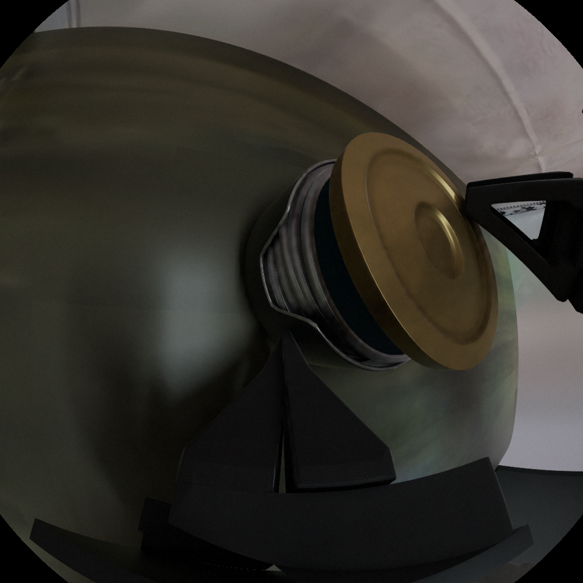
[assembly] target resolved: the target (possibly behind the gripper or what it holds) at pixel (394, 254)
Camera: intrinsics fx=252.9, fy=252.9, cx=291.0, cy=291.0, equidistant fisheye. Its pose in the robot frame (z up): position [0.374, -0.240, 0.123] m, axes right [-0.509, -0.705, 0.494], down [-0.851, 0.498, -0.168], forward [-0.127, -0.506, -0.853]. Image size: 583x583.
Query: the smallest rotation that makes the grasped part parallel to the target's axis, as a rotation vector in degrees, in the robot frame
[1, -8, 0]

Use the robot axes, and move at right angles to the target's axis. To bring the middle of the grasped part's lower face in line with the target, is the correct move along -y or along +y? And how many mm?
1.2 mm -y

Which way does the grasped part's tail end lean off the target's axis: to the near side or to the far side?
near side

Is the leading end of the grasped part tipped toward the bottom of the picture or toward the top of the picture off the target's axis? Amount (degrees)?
7° down

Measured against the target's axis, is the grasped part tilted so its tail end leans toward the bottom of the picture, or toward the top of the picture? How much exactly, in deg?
7° up

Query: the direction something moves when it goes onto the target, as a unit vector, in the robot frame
[0.00, 0.00, -1.00]

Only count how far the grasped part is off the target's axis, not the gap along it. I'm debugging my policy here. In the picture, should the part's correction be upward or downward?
Upward

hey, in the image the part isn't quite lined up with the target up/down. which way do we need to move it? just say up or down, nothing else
up

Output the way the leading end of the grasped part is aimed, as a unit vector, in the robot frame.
[-0.13, -0.02, -0.99]

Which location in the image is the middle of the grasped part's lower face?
(430,243)

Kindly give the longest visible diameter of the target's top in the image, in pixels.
209

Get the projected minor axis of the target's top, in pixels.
124

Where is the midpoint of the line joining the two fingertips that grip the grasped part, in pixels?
(465,197)

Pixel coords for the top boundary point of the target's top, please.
(356,160)

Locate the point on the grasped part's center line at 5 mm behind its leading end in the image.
(439,239)

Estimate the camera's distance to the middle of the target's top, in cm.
13.1 cm

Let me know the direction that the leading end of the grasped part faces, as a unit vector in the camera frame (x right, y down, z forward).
[-0.41, 0.27, 0.87]

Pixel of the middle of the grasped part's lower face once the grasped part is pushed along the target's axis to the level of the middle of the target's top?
(394,256)
